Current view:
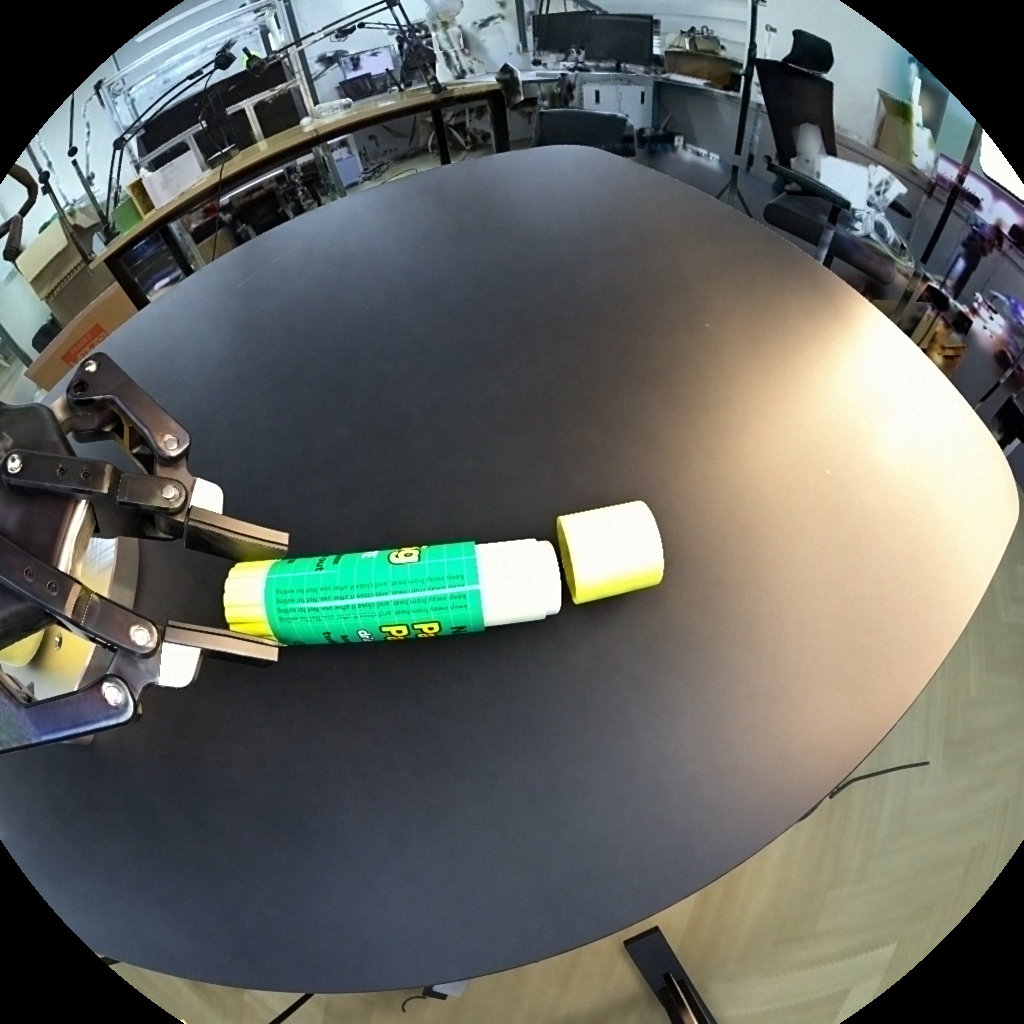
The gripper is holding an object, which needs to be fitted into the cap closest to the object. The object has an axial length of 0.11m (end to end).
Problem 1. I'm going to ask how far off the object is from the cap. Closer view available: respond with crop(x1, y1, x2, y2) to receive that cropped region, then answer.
crop(170, 310, 590, 730)
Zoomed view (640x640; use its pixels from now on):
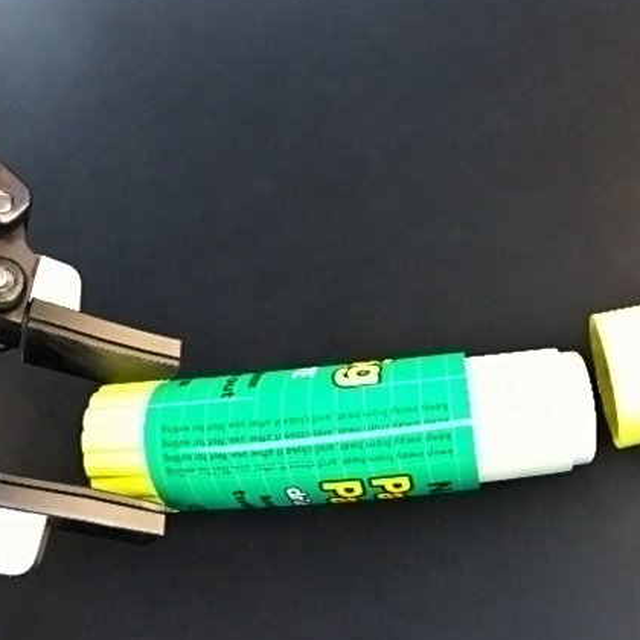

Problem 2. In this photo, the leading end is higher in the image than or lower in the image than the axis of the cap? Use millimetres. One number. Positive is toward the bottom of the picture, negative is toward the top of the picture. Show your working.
Leading end at (583, 406), cap at (604, 382)
Gap along the axis ≈ 5.8 mm
Pushed straight in, it lands at (608, 401)
Its miss has a component of 19.8 px toward the bottom of the picture
Scale that way ≈ 4.51 px/mm
Offset = 19.8 / 4.51 = 4.4 mm
Answer: 4.4

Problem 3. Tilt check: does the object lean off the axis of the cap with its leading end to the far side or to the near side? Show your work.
If it were straight, the object would be seen about 86° from end-on
It's seen about 79° from end-on
Its tail end leans 86 - 79 = 7° to the near side, so its leading end points to the far side
Answer: Far side

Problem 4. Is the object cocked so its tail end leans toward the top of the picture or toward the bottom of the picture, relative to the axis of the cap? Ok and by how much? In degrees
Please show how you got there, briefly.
Leading end at (583, 406)
50 mm back along its center line: (355, 432)
If it were straight, that would be at (364, 448)
The difference has a component of 17.4 px toward the top of the picture
At about 4.51 px/mm, that's 17.4 / 4.51 = 3.9 mm
Its tail end leans asin(3.9 / 50) = 4° that way, so its leading end points toward the bottom of the picture
Answer: 4° up

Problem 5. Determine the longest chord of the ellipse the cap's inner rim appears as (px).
124

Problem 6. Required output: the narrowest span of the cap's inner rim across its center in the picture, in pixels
13

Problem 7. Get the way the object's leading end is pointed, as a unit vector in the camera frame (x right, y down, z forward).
[0.99, -0.10, 0.12]

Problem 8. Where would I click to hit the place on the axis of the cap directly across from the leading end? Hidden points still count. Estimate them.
(578, 387)

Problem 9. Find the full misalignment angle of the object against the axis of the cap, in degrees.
9
